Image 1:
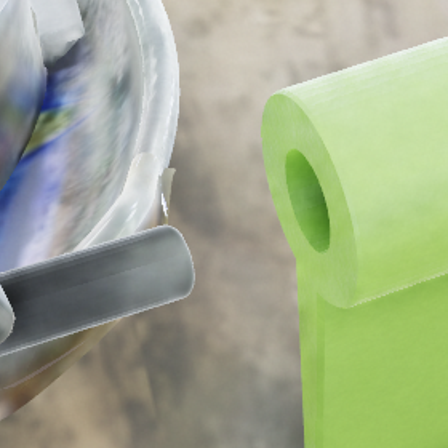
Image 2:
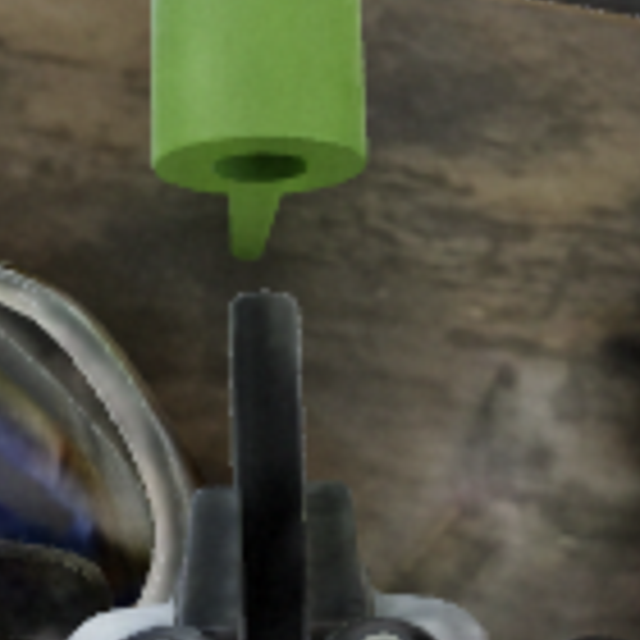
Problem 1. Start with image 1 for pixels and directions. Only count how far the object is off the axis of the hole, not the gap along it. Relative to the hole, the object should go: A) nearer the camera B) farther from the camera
A
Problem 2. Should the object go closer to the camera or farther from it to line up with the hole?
Closer
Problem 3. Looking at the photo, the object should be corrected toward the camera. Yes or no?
Yes
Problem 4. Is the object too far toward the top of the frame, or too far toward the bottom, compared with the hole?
Too far toward the bottom
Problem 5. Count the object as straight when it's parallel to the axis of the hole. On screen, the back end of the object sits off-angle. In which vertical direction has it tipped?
Up
